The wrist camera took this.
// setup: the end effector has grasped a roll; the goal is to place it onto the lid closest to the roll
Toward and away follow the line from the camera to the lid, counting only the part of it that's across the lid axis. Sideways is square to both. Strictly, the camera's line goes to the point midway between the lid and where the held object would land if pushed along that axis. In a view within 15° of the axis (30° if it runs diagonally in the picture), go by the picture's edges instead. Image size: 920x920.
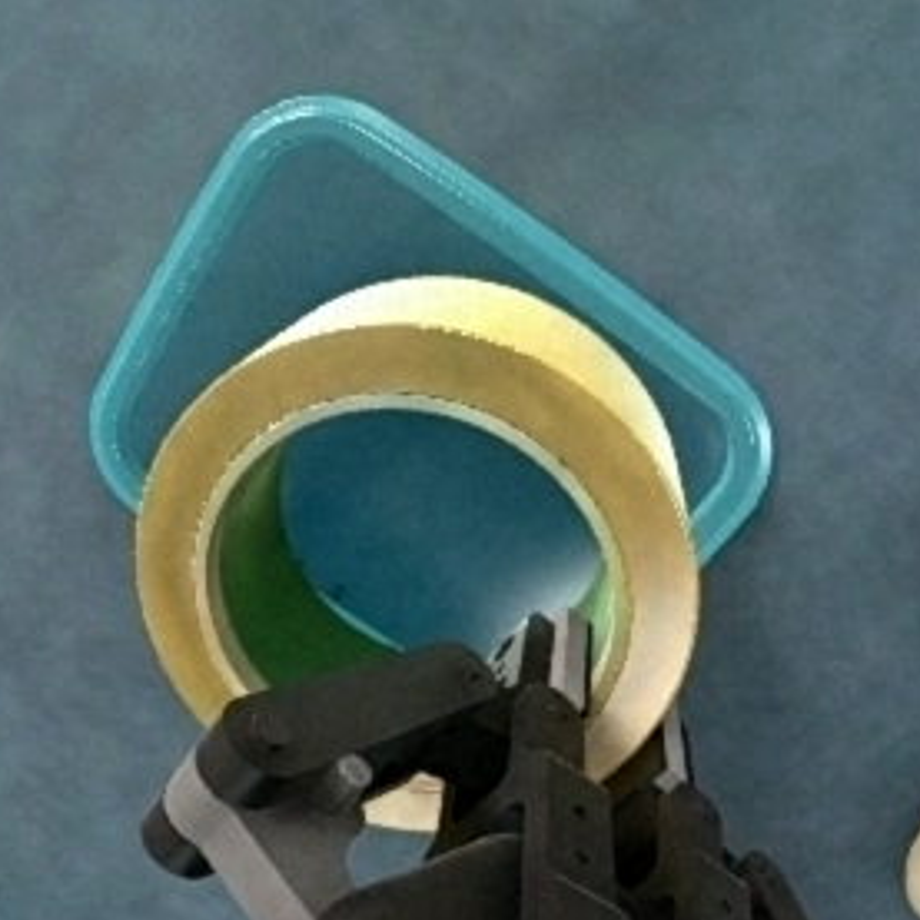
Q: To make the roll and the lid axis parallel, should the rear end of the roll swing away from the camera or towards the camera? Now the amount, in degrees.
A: 0 degrees

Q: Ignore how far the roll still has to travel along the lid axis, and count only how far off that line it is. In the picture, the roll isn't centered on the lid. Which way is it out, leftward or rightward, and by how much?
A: Rightward, 13.3 mm

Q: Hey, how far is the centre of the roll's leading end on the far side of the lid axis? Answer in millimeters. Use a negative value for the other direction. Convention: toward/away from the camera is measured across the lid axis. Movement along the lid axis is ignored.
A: 8.1
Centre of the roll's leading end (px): (442, 512)
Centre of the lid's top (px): (407, 449)
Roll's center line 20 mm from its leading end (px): (427, 549)
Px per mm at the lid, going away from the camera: 4.1
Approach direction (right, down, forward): [0.13, -0.42, 0.90]
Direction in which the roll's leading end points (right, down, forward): [0.13, -0.43, 0.90]
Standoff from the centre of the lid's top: 5.3 mm
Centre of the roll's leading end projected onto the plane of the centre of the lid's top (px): (445, 503)
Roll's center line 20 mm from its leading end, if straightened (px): (428, 548)
